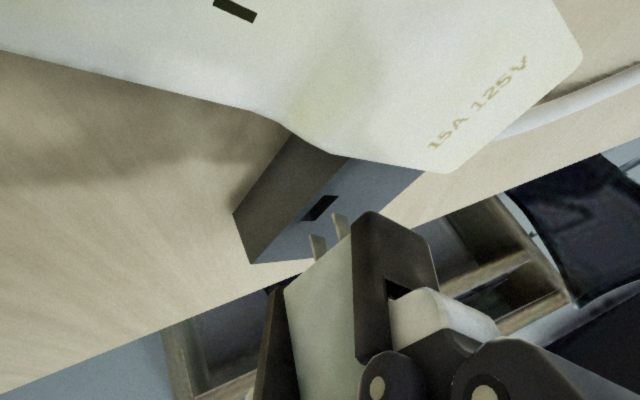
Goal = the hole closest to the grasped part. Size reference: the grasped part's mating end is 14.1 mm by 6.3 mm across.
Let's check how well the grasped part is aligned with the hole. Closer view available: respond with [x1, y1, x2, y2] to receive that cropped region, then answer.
[240, 200, 440, 400]
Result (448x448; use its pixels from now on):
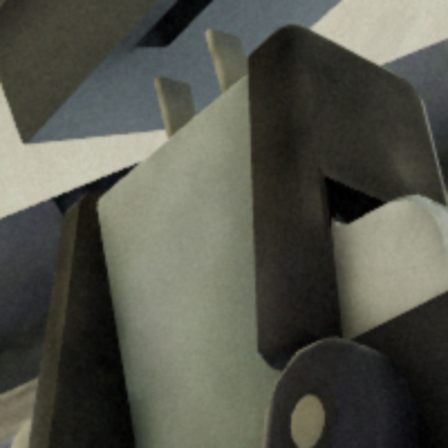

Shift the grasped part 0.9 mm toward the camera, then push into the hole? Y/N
No. That move goes the wrong way. Swing the grasped part's back end 10° right and 11° away from the camera, pivoting on its leading end. Move the grasped part 0.9 mm away from the camera. Then push it straight in.

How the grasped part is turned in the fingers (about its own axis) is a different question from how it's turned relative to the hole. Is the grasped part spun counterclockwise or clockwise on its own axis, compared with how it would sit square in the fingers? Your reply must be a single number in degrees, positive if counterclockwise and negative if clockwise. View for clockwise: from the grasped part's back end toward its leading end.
-1

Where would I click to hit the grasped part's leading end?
(196, 58)

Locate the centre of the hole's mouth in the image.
(177, 19)

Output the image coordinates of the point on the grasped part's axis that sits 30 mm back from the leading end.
(246, 250)

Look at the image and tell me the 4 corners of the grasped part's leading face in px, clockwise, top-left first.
(152, 79), (209, 26), (241, 36), (184, 87)

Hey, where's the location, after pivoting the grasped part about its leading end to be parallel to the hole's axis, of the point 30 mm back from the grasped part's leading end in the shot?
(290, 246)

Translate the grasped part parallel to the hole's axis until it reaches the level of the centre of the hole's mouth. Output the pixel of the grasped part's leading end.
(176, 17)
